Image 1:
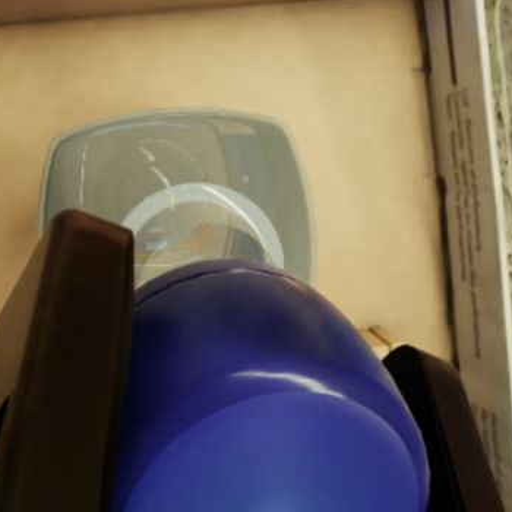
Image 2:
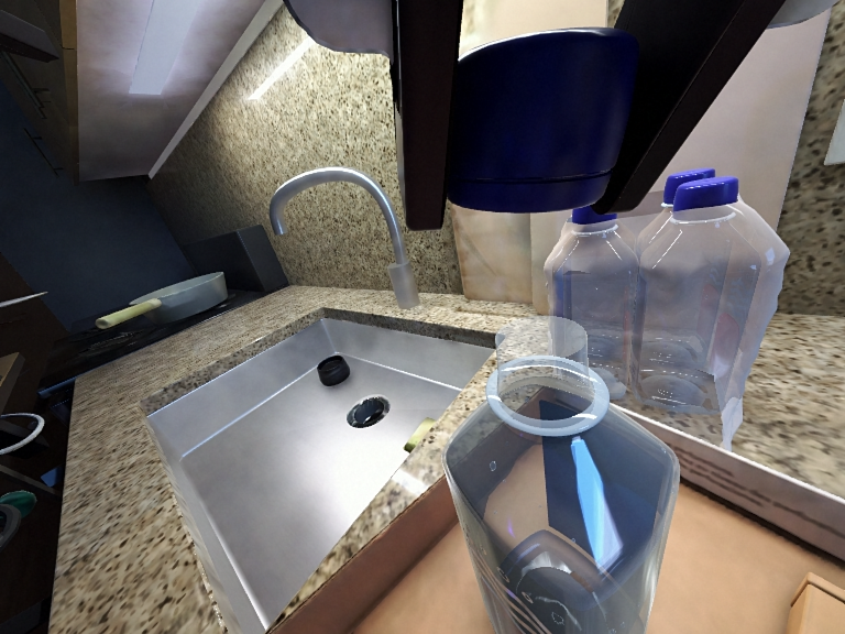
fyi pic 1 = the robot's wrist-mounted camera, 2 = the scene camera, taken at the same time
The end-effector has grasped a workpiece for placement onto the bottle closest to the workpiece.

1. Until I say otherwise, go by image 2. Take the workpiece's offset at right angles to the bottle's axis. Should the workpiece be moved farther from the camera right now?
Yes

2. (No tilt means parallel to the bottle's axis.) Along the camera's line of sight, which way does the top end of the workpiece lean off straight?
Toward the camera

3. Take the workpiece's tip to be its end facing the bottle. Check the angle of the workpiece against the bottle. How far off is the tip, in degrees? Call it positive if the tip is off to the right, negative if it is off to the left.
-12°

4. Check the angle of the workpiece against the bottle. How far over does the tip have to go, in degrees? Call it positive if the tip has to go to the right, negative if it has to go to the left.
+12°

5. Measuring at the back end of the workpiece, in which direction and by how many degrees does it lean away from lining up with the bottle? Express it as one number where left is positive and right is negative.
-12°

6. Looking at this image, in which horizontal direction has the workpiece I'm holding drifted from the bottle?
To the left.
